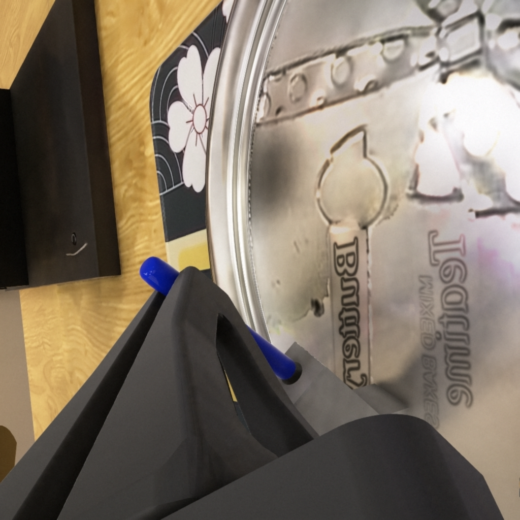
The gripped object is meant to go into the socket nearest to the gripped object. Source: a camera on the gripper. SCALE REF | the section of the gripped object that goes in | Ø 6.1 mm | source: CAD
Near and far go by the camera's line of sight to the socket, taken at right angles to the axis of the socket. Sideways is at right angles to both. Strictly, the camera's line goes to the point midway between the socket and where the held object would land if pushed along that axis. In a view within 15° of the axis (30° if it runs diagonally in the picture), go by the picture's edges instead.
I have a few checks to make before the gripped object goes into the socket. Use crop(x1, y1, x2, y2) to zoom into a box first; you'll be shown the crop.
crop(240, 310, 340, 410)
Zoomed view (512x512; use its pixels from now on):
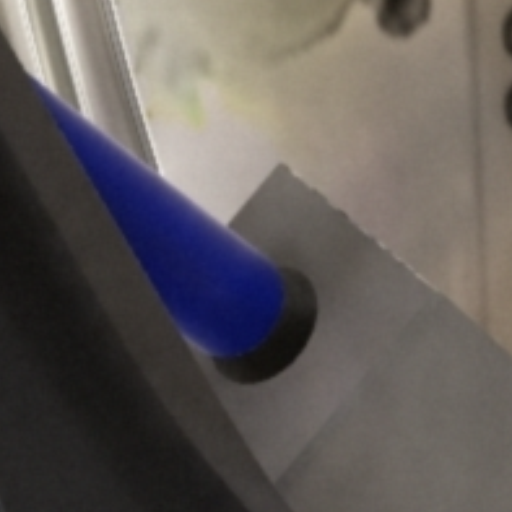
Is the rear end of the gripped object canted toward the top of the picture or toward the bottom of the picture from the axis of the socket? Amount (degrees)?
down, 2°
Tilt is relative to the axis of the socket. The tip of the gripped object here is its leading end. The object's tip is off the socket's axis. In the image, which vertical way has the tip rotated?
Up
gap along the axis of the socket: 1.8 mm
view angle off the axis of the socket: 45°
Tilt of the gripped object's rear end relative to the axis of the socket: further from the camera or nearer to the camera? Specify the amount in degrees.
nearer, 3°
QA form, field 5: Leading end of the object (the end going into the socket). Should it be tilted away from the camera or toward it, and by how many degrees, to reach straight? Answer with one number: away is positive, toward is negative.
-3°
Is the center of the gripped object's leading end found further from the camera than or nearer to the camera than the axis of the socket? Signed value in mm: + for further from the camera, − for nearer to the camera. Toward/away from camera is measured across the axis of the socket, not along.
0.3
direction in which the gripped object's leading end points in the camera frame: [0.58, 0.53, 0.62]
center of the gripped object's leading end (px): [240, 308]
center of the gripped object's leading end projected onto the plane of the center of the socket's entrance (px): [258, 323]
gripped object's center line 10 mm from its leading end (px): [136, 230]
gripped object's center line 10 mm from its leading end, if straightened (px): [135, 221]
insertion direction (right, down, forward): [0.58, 0.57, 0.57]
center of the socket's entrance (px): [263, 324]
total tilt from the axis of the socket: 4°
